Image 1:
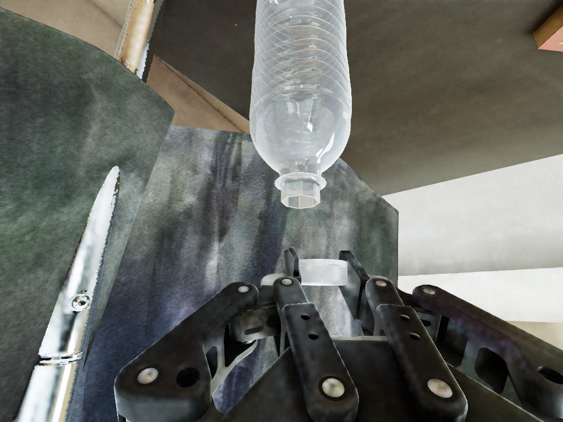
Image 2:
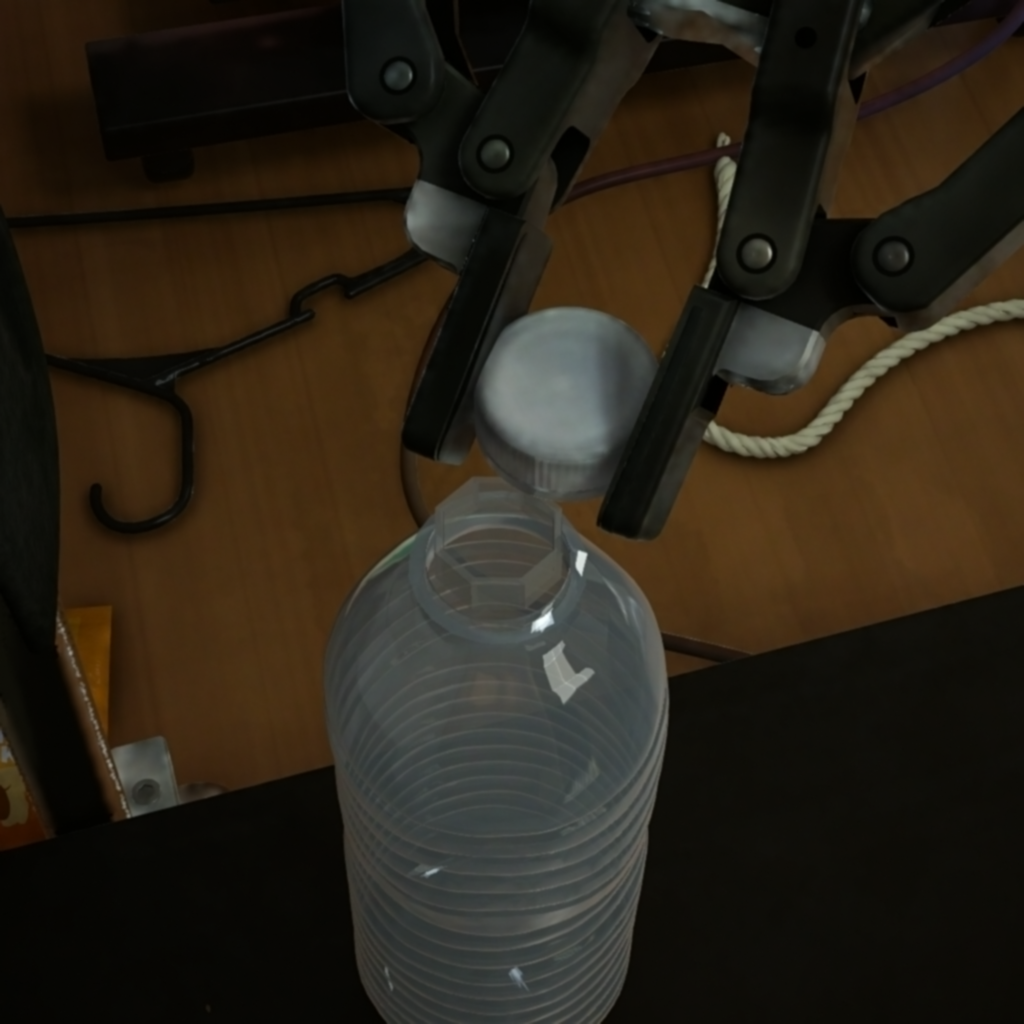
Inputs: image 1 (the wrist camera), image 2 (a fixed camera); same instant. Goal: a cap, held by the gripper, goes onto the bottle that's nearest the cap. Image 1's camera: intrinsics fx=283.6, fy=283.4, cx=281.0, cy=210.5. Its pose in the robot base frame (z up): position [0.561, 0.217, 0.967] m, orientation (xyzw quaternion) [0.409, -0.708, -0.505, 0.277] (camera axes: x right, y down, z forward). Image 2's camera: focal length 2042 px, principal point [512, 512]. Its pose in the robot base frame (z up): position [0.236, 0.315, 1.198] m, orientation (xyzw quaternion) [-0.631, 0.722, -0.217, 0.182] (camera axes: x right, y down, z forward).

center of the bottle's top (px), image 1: [300, 202]
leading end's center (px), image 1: [320, 261]
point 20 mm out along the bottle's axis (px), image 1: [300, 234]
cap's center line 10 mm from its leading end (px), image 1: [320, 280]
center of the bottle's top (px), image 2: [499, 529]
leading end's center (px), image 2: [567, 422]
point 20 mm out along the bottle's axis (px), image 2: [499, 463]
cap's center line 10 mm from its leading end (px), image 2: [568, 387]
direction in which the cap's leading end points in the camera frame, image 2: [0.01, 0.50, 0.87]
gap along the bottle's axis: 35.5 mm
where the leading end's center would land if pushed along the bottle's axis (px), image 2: [560, 544]
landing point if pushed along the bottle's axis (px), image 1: [318, 201]

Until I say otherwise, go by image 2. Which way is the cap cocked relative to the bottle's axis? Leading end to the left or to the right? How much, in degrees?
right, 1°

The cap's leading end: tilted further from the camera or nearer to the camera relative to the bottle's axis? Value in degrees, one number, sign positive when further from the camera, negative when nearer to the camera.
3

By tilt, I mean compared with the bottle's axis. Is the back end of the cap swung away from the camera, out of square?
No

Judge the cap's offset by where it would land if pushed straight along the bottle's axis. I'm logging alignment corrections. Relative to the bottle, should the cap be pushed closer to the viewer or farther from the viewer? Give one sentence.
It should be pushed farther from the viewer.

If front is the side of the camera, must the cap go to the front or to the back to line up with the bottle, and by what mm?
To the back, 2.5 mm.

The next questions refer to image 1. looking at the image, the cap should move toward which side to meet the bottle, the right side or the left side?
the left side

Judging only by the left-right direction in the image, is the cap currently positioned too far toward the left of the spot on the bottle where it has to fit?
No

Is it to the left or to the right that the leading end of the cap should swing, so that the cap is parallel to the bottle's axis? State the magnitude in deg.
0°

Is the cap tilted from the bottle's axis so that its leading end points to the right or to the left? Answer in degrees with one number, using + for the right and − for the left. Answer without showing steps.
0
